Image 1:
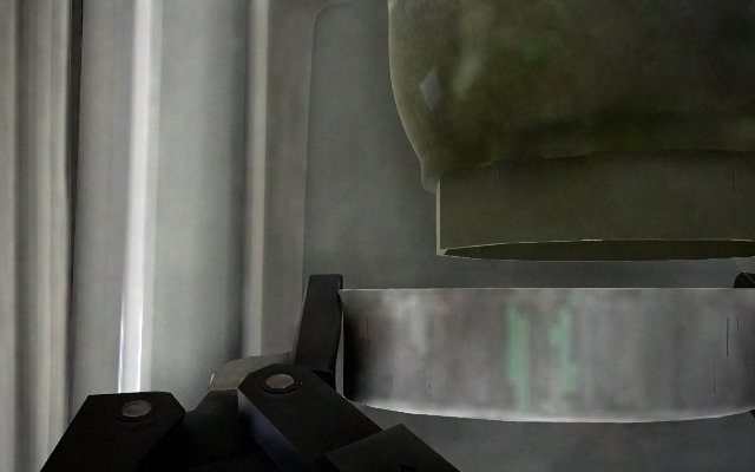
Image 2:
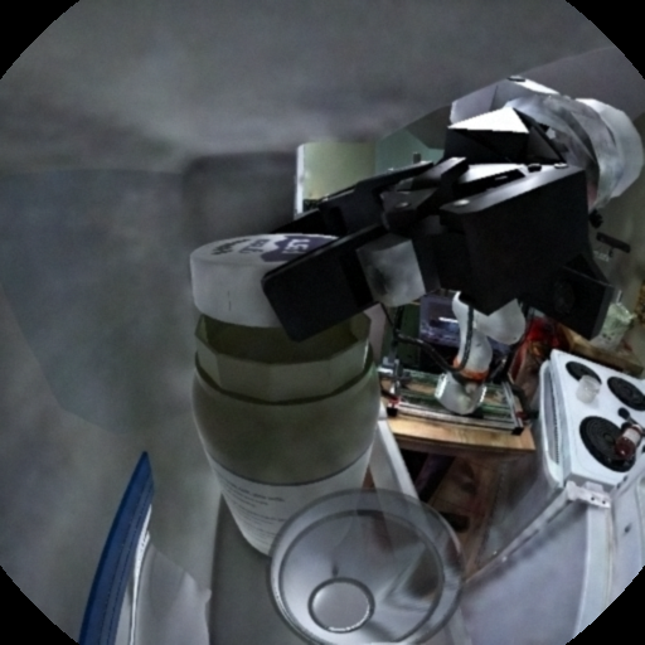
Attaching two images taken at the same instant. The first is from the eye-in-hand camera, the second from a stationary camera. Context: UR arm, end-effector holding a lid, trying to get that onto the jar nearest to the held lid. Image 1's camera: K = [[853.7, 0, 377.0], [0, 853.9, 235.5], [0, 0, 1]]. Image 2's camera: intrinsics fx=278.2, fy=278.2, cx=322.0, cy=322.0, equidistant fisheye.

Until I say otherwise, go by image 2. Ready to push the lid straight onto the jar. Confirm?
No. Shift the lid 14.6 mm towards the camera. Then push it straight on.
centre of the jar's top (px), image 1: [617, 254]
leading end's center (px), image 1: [541, 288]
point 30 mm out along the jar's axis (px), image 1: [619, 417]
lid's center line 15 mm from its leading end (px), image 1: [543, 371]
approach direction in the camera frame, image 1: [0.00, -1.00, 0.07]
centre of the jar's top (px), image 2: [282, 316]
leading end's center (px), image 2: [283, 288]
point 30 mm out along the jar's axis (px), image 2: [280, 238]
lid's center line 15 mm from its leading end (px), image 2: [283, 253]
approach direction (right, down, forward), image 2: [-0.03, 0.91, 0.42]
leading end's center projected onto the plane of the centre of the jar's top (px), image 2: [283, 302]
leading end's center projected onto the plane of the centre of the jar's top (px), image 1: [541, 253]

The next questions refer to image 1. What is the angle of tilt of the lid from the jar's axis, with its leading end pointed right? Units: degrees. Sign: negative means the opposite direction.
0
